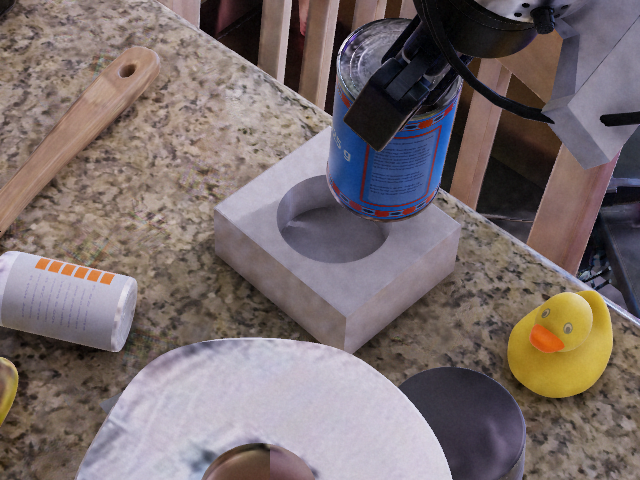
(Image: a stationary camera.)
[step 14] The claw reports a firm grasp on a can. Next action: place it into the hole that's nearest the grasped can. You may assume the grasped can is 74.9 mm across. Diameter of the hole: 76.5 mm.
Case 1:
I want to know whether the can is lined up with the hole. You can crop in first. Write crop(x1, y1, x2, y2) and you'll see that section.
crop(200, 30, 590, 420)
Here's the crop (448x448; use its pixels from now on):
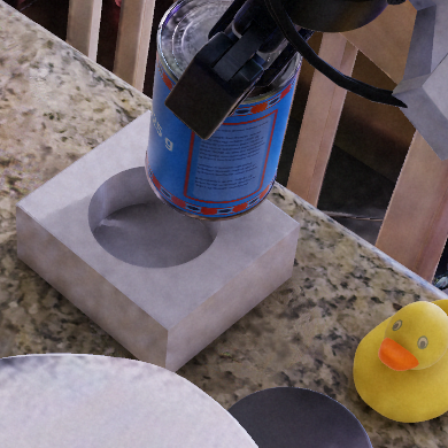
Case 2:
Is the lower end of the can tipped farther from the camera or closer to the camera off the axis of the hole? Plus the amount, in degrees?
farther, 7°
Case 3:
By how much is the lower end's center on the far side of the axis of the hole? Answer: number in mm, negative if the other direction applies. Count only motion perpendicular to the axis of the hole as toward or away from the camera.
14.9
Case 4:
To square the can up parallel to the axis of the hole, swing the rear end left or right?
left
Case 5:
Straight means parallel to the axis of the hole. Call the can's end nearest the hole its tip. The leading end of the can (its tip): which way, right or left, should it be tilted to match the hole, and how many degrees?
Right, 2°
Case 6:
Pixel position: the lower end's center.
(210, 165)
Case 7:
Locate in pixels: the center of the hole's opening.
(154, 215)
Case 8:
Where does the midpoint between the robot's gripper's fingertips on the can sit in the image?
(232, 82)
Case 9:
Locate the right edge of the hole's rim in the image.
(220, 221)
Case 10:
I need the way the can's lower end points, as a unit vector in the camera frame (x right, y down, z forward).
[-0.05, 0.52, 0.85]
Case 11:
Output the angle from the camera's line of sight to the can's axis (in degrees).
35°
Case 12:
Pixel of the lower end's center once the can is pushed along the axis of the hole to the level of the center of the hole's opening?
(207, 200)
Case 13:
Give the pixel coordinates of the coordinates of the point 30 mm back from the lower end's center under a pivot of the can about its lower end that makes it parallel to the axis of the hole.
(214, 130)
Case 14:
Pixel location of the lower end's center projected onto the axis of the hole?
(156, 181)
